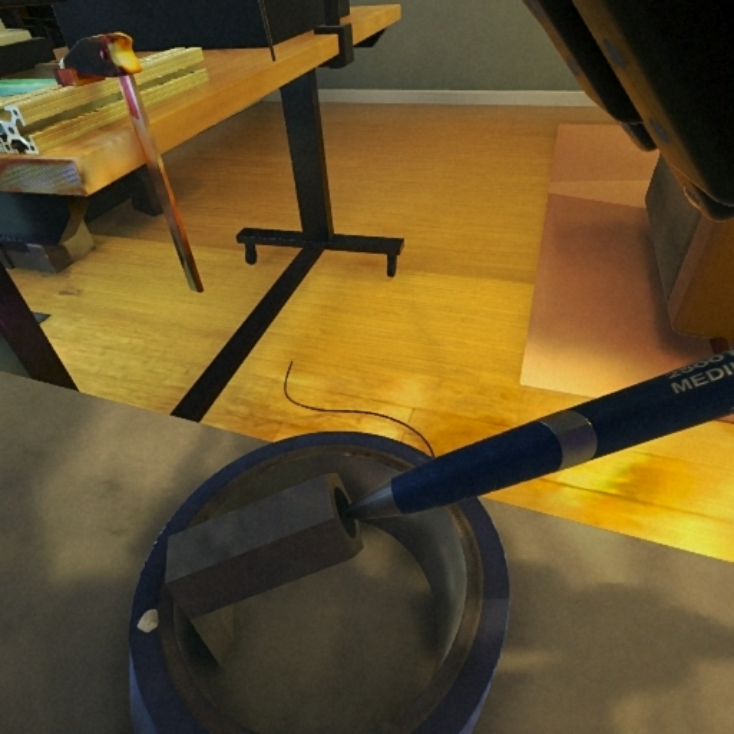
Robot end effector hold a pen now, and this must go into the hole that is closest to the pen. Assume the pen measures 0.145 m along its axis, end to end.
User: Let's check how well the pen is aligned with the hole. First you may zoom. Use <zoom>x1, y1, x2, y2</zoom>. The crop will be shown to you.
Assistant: <zoom>280, 390, 520, 630</zoom>
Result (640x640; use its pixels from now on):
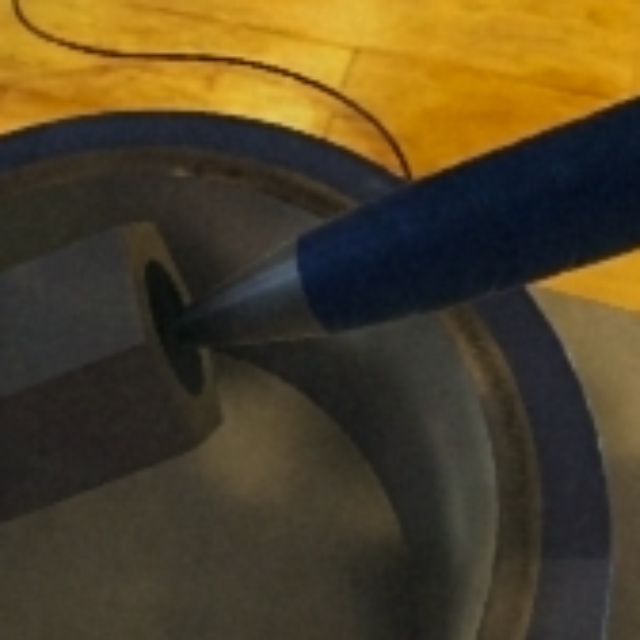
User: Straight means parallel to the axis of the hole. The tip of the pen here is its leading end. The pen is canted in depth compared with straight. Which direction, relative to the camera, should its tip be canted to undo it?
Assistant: Toward the camera
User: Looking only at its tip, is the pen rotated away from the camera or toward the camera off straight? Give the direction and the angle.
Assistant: Away from the camera, 14°
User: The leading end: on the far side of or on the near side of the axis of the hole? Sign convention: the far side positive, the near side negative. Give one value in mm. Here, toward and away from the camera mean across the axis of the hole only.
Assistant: -1.9
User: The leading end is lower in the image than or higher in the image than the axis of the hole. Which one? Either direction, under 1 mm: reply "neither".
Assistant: neither
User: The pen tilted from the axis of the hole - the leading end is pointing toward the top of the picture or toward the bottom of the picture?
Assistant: up
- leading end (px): (180, 330)
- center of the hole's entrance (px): (175, 326)
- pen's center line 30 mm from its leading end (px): (496, 221)
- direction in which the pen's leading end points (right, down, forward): [-0.86, 0.39, 0.34]
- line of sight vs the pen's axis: 62°
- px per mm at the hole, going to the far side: 2.7
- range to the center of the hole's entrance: 12.2 cm
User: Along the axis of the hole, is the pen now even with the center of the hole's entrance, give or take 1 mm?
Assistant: yes
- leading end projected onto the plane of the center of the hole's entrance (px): (172, 334)
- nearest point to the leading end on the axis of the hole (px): (183, 323)
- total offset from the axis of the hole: 2.0 mm
